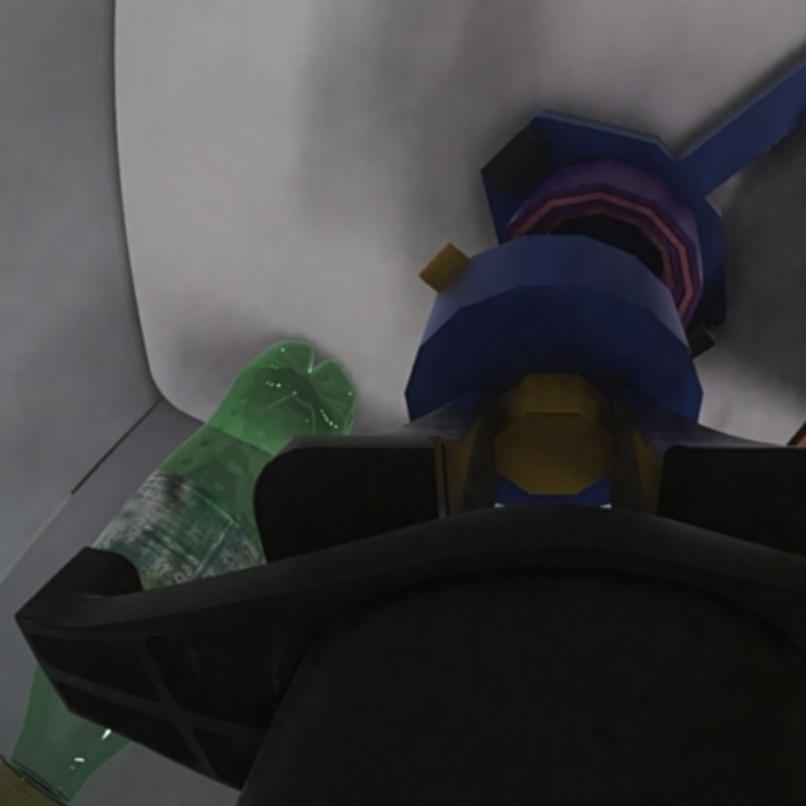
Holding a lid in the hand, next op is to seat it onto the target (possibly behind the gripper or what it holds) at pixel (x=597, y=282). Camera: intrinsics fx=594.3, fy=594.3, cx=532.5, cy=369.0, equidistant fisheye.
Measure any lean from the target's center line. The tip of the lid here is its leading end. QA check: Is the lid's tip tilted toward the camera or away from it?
The tip is tilted 3° away from the camera.
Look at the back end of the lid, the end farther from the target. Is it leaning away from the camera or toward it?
Toward it
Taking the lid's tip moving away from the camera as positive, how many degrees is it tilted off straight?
3°
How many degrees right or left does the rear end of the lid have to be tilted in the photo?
11° left.
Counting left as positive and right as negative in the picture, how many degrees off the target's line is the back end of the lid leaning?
-11°
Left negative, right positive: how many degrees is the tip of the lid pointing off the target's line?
-11°
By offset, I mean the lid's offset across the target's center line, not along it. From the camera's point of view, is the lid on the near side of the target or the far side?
The far side.
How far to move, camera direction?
10.7 mm toward the camera.
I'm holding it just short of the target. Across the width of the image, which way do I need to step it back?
To the right.
